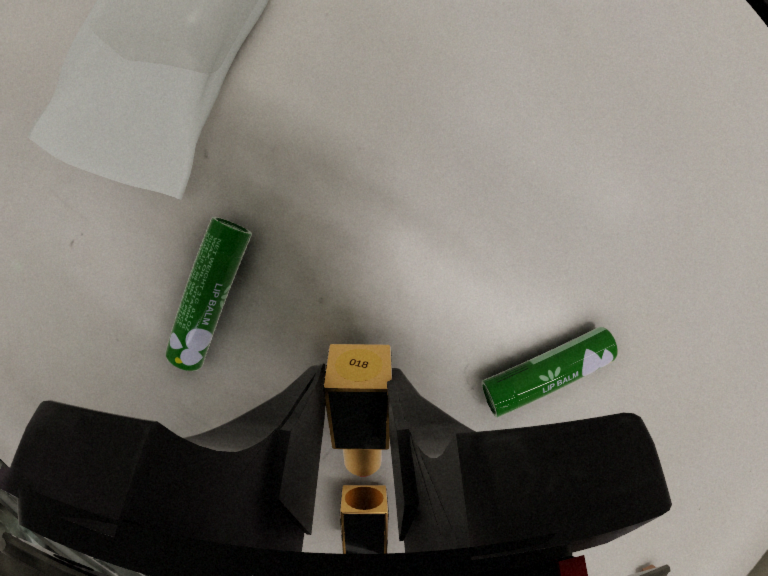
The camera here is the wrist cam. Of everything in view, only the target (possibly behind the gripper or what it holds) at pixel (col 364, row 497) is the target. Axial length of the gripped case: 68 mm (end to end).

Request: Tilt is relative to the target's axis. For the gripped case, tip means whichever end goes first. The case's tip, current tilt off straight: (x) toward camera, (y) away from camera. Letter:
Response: y
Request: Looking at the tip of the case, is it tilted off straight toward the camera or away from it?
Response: Away
